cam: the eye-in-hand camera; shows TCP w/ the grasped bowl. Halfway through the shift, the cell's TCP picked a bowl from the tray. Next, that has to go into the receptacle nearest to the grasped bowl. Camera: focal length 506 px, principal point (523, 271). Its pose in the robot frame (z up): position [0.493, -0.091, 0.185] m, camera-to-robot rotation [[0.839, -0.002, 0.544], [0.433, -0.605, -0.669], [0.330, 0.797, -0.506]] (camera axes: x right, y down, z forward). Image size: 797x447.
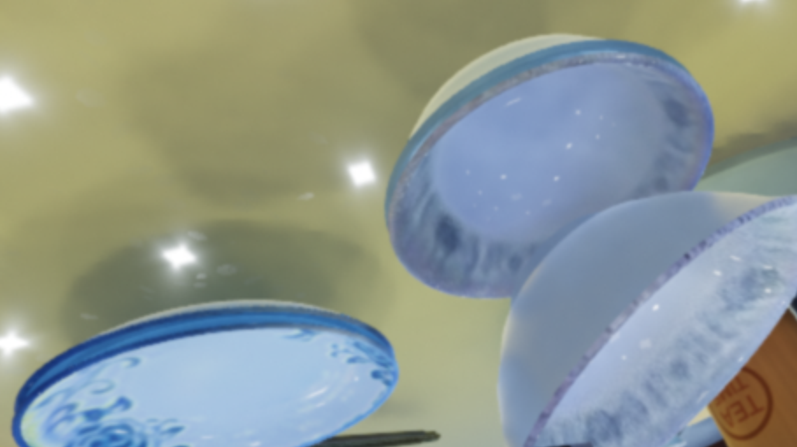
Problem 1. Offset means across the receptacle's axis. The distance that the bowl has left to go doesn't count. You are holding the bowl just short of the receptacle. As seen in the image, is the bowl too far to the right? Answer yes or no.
No
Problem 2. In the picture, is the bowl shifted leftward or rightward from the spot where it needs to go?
It's shifted leftward.
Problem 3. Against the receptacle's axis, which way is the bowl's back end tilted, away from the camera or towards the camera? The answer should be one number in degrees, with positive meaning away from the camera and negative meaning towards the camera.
-4
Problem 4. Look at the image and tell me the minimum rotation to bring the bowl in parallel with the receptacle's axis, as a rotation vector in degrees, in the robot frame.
[16, -11, 0]
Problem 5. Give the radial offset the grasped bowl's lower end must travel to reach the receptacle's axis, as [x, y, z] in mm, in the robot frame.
[0.6, 8.8, 0.0]
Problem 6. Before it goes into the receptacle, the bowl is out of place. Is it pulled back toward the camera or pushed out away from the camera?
Pushed out
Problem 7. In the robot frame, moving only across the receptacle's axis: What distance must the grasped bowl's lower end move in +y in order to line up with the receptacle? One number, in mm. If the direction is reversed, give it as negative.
9
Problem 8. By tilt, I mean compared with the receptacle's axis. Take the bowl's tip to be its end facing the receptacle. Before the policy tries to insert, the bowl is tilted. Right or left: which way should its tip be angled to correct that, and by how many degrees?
Right, 19 degrees
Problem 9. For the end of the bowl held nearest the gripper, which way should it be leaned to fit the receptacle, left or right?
left
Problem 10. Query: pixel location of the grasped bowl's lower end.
(571, 275)
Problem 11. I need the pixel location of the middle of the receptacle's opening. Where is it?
(559, 206)
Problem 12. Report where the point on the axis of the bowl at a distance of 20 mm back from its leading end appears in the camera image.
(612, 313)
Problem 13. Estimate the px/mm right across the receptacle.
2.9
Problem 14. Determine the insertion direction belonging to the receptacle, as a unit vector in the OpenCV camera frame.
[-0.33, -0.80, 0.51]
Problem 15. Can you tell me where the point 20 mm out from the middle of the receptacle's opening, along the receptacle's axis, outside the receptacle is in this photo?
(582, 251)
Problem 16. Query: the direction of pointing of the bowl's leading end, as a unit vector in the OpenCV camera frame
[-0.58, -0.59, 0.56]
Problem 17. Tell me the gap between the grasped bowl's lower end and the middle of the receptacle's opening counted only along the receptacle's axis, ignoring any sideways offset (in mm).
23
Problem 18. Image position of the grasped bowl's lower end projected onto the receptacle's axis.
(586, 259)
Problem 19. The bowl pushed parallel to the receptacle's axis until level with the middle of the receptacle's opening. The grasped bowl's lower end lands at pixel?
(546, 223)
